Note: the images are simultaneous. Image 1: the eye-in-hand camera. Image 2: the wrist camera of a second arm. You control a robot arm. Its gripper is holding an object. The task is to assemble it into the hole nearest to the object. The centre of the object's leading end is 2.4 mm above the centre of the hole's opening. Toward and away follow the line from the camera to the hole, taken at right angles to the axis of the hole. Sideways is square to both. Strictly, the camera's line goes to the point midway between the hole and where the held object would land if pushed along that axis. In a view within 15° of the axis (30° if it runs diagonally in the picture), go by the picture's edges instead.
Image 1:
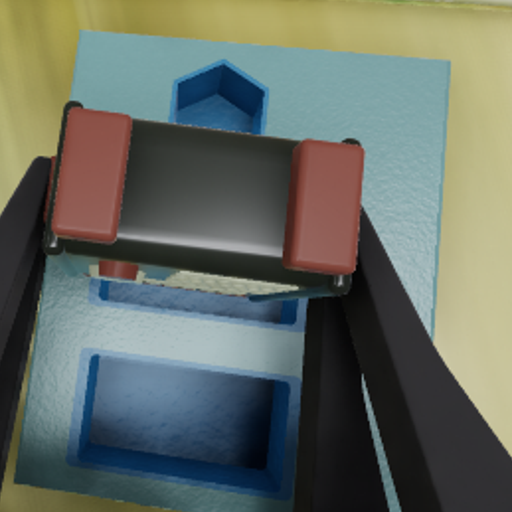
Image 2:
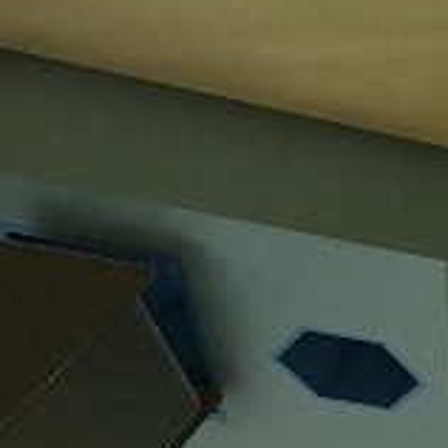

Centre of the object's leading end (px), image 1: [167, 239]
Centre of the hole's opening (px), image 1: [201, 261]
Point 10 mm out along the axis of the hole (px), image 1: [203, 257]
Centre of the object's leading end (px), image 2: [123, 317]
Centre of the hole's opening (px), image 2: [121, 330]
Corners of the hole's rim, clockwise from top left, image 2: [3, 230], [173, 262], [219, 415], [74, 391]
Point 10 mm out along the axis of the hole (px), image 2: [66, 379]
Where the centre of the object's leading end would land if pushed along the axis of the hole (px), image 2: [136, 306]
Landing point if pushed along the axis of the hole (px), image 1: [167, 240]
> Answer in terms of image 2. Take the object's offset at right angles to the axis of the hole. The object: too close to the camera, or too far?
Too close
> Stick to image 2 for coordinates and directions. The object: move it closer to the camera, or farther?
Farther
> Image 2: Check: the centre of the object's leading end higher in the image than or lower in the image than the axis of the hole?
Higher
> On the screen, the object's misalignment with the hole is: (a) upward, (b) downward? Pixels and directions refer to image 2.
(a) upward
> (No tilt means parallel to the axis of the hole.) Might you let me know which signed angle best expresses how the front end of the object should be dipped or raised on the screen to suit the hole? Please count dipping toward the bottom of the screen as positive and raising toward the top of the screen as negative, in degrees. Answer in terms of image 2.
+3.7°
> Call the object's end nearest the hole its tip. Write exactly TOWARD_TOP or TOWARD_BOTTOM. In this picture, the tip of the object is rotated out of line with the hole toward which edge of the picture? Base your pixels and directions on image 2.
TOWARD_TOP
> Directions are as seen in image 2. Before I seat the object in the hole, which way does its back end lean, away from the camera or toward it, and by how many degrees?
Away from the camera, by 4.8 degrees.
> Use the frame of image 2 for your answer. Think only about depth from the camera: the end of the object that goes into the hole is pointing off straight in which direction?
Toward the camera
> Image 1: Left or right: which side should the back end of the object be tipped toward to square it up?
Left
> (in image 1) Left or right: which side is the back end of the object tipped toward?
Right
